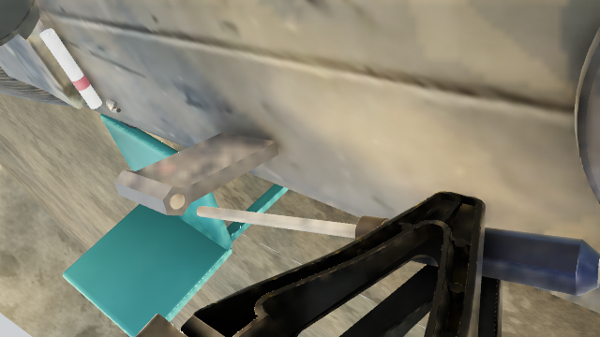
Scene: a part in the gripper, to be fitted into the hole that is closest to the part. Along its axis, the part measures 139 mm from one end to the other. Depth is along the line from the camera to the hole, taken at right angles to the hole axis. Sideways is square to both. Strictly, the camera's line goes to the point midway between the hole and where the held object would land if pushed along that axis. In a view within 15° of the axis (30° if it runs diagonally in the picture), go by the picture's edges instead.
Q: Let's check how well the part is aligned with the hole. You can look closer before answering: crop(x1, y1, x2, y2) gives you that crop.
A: crop(160, 140, 290, 270)
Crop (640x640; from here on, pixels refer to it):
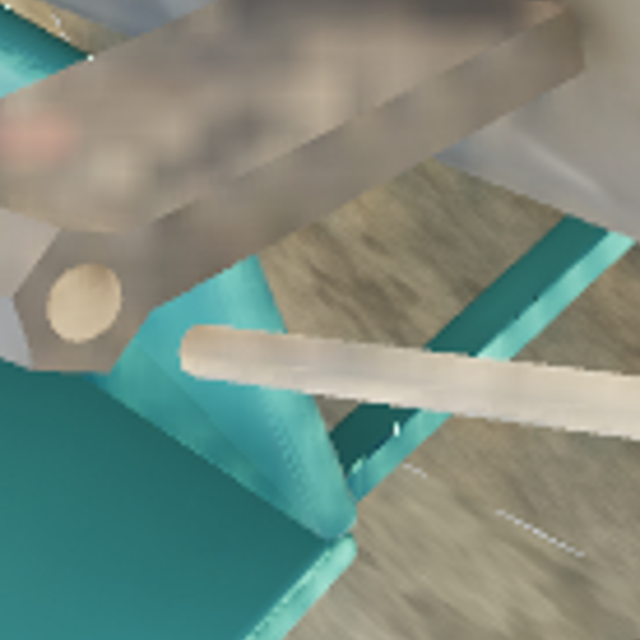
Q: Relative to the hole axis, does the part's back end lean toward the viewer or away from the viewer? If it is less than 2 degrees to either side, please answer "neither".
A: away
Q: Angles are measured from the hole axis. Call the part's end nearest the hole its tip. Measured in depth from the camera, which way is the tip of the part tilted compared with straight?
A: Toward the camera
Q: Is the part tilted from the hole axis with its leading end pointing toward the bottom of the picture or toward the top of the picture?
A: down
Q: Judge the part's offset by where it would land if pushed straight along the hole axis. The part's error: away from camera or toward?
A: Away from the camera.
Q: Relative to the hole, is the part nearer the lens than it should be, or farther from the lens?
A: Farther
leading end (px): [196, 349]
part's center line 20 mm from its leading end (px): [371, 375]
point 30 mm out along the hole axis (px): [304, 384]
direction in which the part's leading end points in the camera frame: [-0.81, -0.05, 0.59]
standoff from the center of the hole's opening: 2.7 mm
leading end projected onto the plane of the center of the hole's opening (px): [178, 342]
